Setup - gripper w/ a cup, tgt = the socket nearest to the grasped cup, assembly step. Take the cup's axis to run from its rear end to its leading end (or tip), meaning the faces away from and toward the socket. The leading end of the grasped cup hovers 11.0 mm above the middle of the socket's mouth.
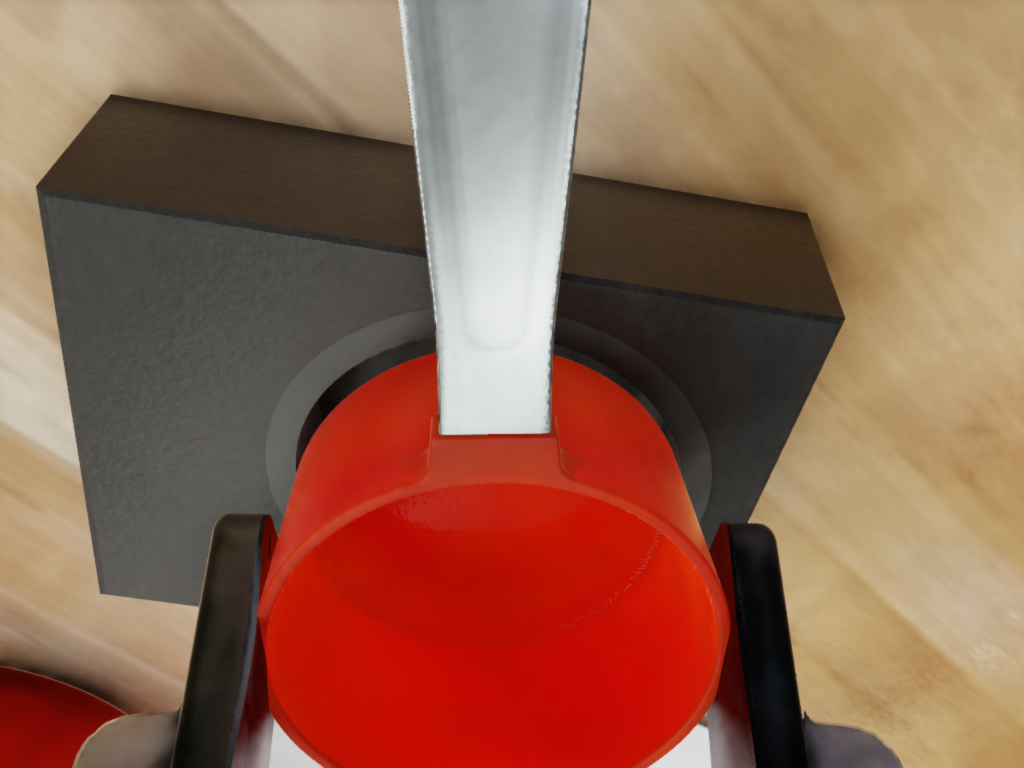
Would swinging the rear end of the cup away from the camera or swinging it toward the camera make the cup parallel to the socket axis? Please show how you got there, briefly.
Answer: Leading end at (488, 505)
30 mm back along its center line: (493, 648)
If it were straight, that would be at (475, 669)
The difference has a component of 19.8 px toward the camera
At about 4.39 px/mm, that's 19.8 / 4.39 = 4.5 mm
Its rear end leans asin(4.5 / 30) = 9° that way, so its leading end points away from the camera
So: away

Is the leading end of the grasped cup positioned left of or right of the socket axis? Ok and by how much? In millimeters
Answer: right, 0.4 mm

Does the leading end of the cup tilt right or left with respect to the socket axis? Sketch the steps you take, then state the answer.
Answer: Leading end at (488, 505)
30 mm back along its center line: (493, 648)
If it were straight, that would be at (475, 669)
The difference has a component of 15.8 px right
At about 7.48 px/mm, that's 15.8 / 7.48 = 2.1 mm
Its rear end leans asin(2.1 / 30) = 4° that way, so its leading end points left
So: left

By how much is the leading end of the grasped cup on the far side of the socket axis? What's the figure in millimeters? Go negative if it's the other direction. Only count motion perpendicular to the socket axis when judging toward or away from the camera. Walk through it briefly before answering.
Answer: Leading end at (488, 505), socket at (487, 485)
Gap along the axis ≈ 11.0 mm
Pushed straight in, it lands at (492, 456)
Its miss has a component of 29.3 px toward the camera
Scale that way ≈ 4.2 px/mm
Offset = 29.3 / 4.2 = 7.0 mm
So: -7.0
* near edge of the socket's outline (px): (499, 333)
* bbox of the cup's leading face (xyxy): [297, 341, 675, 640]
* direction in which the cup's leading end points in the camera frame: [-0.04, -0.53, 0.85]
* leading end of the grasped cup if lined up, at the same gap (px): (483, 534)
